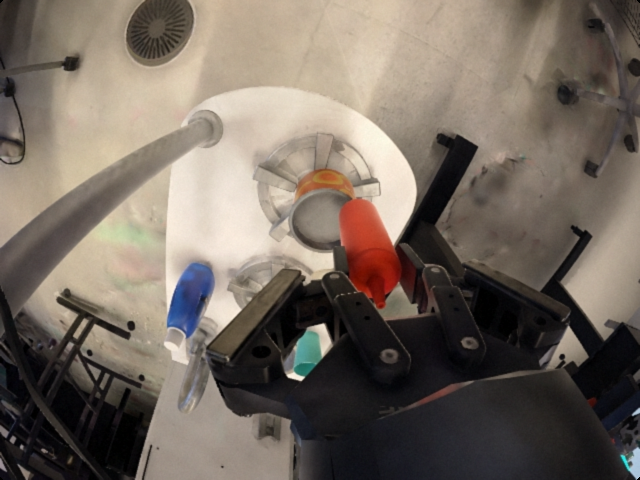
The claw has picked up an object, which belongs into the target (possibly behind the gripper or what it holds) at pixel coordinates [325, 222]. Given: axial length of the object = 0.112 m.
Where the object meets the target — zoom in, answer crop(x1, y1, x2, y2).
crop(250, 90, 500, 340)
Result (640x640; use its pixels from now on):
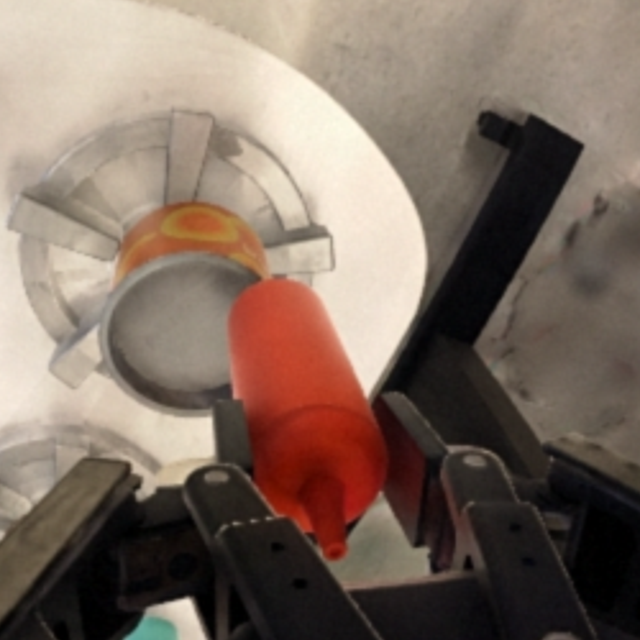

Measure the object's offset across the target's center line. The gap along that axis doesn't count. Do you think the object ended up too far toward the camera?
Yes

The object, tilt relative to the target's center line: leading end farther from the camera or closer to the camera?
farther

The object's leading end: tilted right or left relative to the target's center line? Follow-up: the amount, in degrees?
1 deg right

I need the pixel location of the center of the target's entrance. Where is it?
[193, 340]

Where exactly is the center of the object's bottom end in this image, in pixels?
[277, 324]

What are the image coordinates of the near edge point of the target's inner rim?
[177, 263]

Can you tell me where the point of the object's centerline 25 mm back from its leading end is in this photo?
[286, 357]

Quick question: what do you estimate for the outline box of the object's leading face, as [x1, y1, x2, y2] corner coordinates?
[226, 276, 327, 369]

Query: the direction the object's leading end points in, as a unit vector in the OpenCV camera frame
[0.02, -0.48, 0.88]

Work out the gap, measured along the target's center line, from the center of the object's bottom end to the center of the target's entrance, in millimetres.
6.1

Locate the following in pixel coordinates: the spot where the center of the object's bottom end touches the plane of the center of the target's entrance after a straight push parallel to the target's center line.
[275, 316]

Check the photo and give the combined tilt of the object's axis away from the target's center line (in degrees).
5
